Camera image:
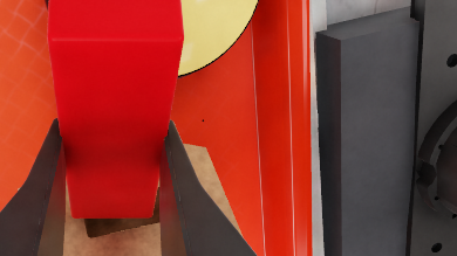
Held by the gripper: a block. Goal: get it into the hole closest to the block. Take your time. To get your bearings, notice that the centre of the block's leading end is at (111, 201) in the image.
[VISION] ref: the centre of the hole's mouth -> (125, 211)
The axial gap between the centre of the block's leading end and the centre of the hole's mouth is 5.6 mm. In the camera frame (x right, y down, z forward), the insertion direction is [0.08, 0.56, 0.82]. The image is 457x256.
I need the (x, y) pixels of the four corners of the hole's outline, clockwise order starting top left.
(80, 203), (160, 185), (171, 219), (88, 238)
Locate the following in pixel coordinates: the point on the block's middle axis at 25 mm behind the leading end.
(112, 166)
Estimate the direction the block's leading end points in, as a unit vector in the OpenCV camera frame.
[-0.02, 0.43, 0.90]
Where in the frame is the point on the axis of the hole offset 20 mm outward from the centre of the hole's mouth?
(121, 178)
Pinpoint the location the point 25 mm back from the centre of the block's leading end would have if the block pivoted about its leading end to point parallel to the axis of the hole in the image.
(105, 156)
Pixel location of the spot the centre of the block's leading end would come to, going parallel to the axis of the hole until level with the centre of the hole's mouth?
(113, 210)
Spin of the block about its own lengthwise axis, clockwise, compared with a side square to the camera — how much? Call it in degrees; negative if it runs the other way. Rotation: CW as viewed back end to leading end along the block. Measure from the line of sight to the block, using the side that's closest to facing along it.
-2
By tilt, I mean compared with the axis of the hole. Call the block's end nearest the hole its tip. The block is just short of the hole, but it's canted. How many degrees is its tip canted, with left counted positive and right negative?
+4°
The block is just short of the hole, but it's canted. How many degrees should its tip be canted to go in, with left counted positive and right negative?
-4°
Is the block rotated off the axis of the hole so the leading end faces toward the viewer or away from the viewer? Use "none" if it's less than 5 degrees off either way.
away
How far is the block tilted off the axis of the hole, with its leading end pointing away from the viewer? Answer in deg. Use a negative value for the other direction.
9
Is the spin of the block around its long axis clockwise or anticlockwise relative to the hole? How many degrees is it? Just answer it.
12 degrees clockwise
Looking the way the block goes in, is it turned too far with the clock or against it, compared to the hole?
With it
